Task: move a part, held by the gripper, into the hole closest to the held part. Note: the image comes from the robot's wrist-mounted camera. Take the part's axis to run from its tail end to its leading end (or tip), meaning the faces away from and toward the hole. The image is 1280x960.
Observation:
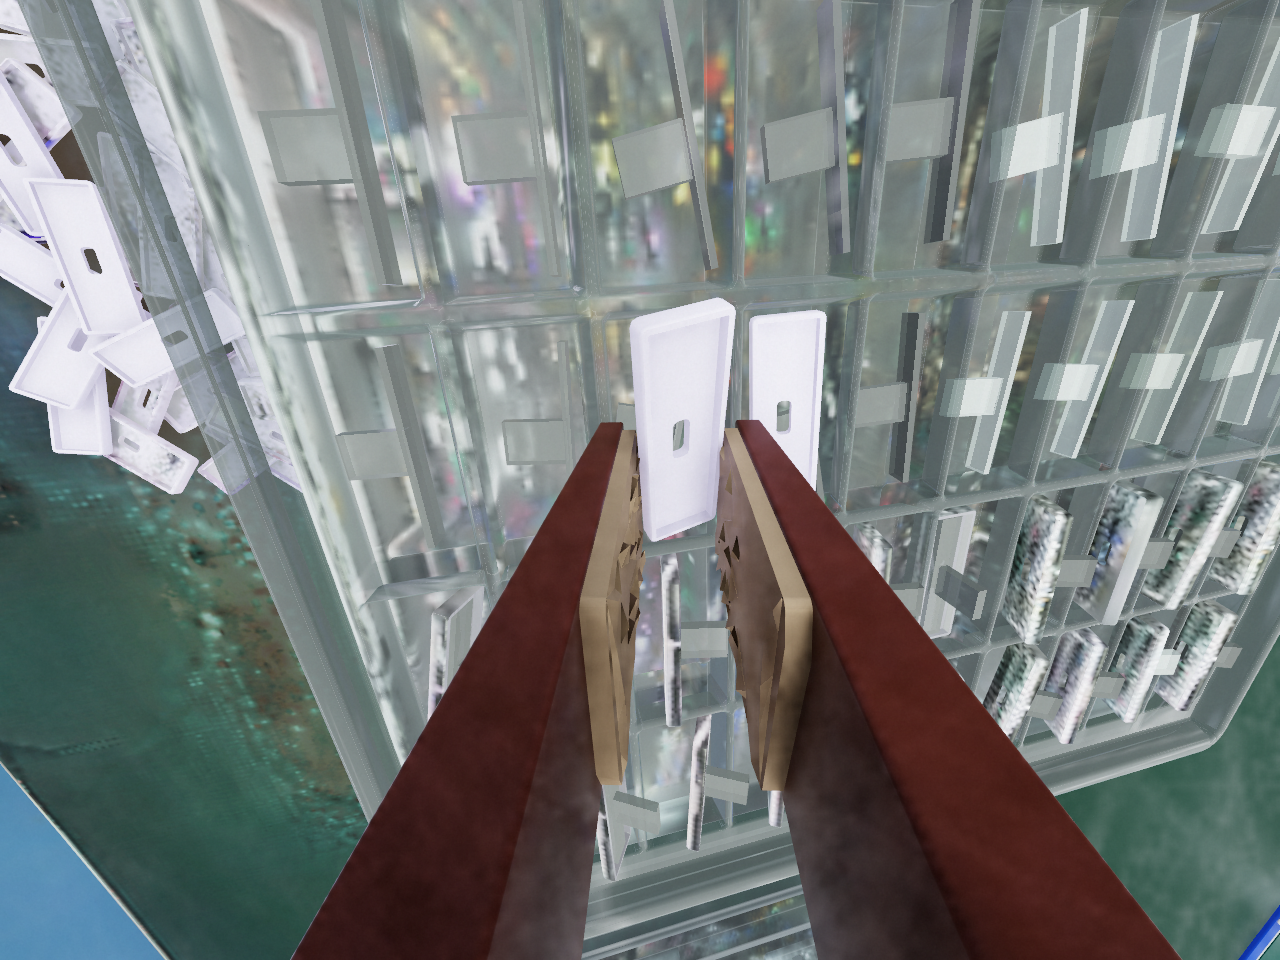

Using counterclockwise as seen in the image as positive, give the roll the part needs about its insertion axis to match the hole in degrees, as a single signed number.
-6.7
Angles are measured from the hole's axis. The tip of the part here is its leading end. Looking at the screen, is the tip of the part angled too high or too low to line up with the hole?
Too high
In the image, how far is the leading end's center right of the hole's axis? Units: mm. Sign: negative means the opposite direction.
-3.5
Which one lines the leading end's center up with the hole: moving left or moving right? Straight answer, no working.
Right
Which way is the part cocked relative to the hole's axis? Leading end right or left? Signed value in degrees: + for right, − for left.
-13.1
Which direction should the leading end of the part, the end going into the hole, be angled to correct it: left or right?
right
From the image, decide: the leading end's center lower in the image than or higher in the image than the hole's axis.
Higher
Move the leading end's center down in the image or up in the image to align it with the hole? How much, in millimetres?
Down, 4.3 mm
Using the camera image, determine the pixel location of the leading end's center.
(675, 432)
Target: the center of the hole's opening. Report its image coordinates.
(673, 436)
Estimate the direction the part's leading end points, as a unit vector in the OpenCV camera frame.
[-0.41, -0.62, 0.67]
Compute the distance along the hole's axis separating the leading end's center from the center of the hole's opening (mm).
13.2 mm
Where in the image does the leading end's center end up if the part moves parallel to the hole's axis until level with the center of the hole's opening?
(653, 413)
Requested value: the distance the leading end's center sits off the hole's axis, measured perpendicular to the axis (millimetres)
5.5 mm
